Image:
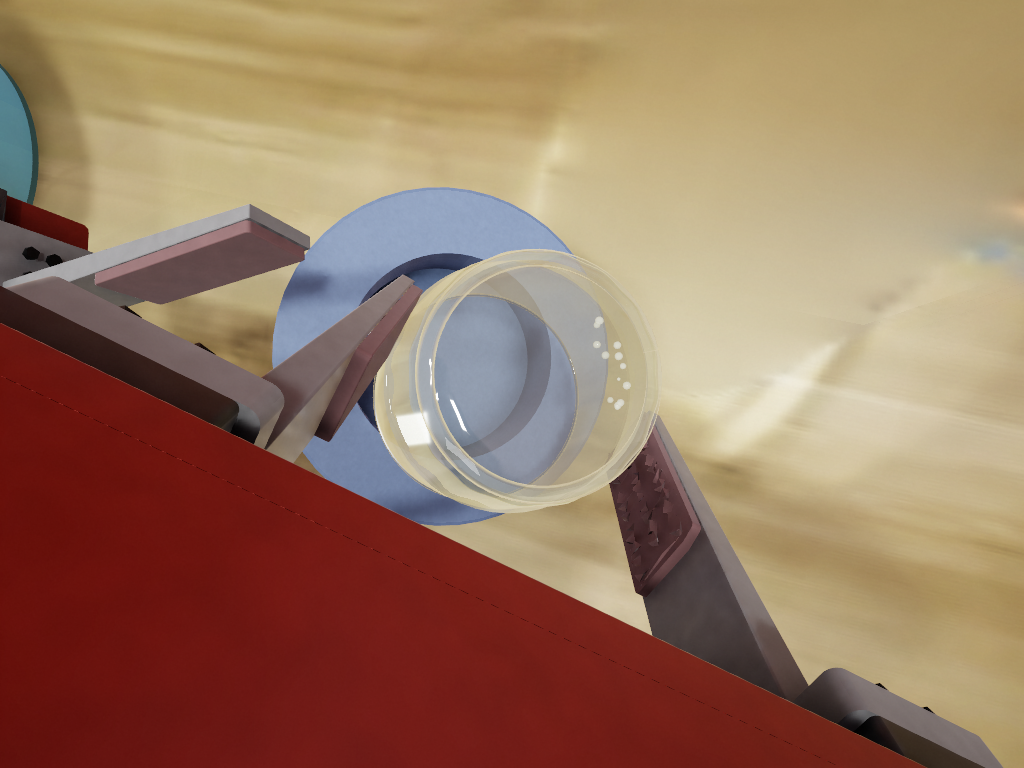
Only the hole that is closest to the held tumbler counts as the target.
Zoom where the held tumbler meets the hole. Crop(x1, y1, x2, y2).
crop(230, 130, 690, 590)
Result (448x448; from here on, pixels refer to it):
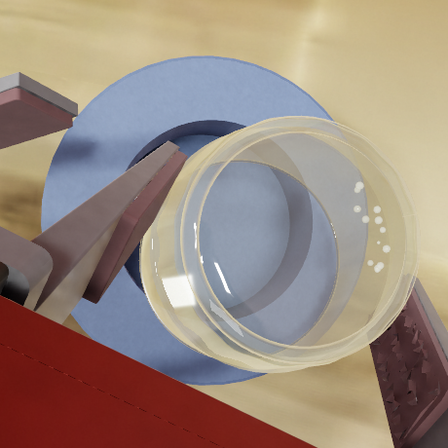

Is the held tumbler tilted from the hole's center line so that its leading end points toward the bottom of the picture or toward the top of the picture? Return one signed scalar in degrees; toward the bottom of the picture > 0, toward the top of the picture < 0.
+5

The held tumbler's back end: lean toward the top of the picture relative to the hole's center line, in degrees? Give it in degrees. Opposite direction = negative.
+5

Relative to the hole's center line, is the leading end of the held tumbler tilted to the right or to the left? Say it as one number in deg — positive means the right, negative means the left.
+2

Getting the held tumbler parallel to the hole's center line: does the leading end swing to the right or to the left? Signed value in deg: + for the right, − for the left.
-2

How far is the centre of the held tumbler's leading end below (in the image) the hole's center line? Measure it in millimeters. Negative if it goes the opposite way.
+14

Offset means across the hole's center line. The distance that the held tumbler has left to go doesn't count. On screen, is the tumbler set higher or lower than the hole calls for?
lower
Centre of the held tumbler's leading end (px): (243, 258)
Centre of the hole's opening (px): (217, 221)
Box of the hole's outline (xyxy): [113, 120, 312, 321]
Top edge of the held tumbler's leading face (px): (241, 159)
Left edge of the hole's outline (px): (112, 220)
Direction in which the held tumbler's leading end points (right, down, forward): [-0.23, 0.08, 0.97]

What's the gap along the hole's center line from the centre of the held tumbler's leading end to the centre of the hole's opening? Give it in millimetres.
Unclear from nearly end-on: probably 0 to 23 mm. A look from the side would help.
